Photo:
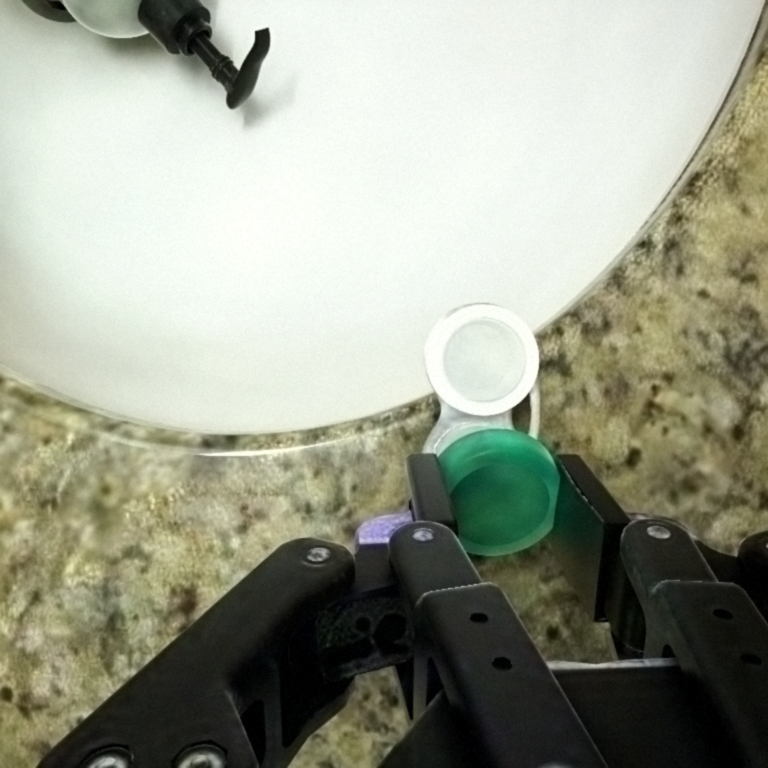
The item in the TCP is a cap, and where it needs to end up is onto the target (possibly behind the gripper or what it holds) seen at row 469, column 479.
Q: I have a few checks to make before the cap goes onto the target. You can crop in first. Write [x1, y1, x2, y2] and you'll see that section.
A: [380, 380, 600, 600]
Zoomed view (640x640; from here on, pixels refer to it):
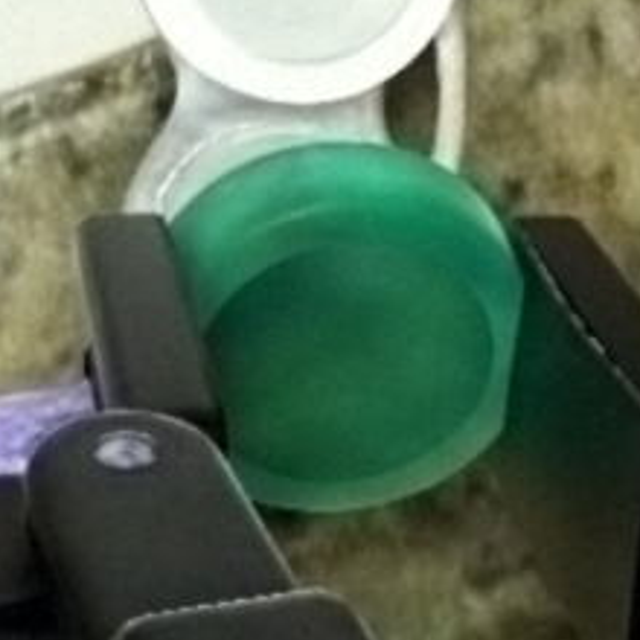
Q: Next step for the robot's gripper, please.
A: Tilt the cap's rear end 28° toward the top of the picture, pivoting on its leading end. Move the cap 1.7 mm to the right and 0.8 mm toward the bottom of the picture. Then guide it straight on.
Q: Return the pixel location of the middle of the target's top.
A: (288, 260)
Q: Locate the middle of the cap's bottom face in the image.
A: (324, 297)
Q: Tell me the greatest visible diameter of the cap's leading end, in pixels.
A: 376 px
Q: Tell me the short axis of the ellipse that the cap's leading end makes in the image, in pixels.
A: 299 px
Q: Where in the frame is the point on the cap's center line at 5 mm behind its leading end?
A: (335, 334)
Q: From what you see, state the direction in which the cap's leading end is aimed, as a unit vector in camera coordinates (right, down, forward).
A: [-0.04, -0.47, 0.88]
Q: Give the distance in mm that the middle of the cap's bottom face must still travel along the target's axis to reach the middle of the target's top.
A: Hard to tell when looking along the axis: roughly 23 to 44 mm. A look from the side would help.
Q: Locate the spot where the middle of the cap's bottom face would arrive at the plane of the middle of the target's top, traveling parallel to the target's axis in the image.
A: (271, 251)
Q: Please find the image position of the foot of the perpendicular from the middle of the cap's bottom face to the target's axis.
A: (344, 307)
